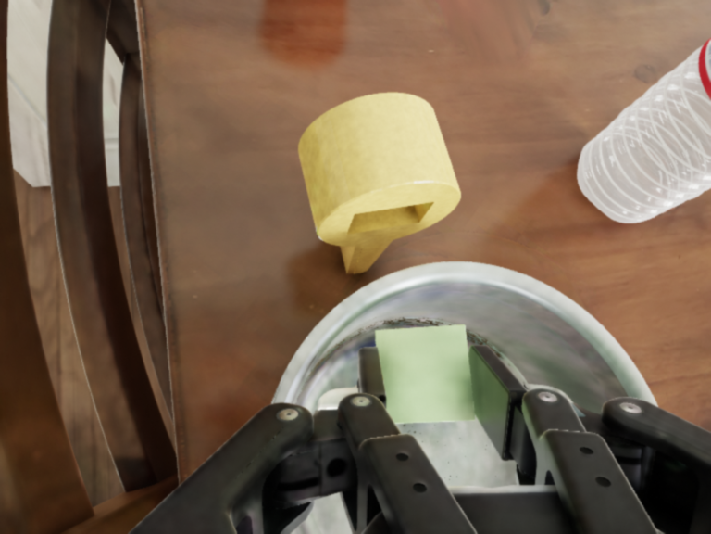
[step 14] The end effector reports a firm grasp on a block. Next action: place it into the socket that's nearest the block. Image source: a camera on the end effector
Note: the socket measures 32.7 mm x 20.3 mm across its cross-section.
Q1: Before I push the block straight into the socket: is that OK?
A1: Not yet. Tilt the block's rear end 11 degrees right, pivoting on its leading end. Turn it 19 degrees clockwise, as seen from its rear end. Shift the block 2.7 mm away from the camera. Then slide it straight in.
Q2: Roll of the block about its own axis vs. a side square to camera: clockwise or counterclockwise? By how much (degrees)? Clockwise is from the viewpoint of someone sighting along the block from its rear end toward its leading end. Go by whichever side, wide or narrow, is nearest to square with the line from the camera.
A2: counterclockwise, 1 degree
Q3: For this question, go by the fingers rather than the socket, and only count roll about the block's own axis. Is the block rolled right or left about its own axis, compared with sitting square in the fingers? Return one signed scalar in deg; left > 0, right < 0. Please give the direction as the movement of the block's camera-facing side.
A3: 12
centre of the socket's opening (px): [389, 218]
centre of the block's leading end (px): [420, 330]
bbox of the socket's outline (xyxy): [346, 201, 434, 234]
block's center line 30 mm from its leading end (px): [426, 415]
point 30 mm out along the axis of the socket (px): [408, 289]
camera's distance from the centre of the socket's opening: 18.7 cm
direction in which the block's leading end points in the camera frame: [-0.04, -0.96, 0.27]
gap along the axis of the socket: 46.6 mm
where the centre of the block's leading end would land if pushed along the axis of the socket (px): [388, 216]
